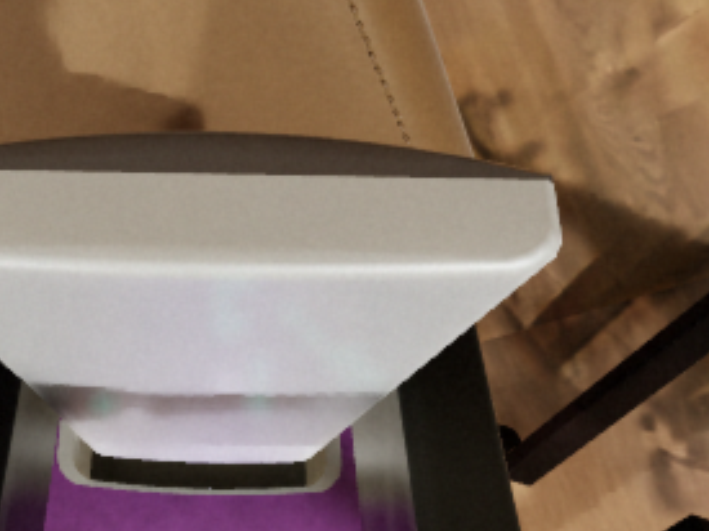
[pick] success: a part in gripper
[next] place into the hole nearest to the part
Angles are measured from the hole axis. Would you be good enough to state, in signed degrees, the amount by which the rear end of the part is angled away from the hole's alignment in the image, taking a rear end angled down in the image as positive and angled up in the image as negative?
+3°
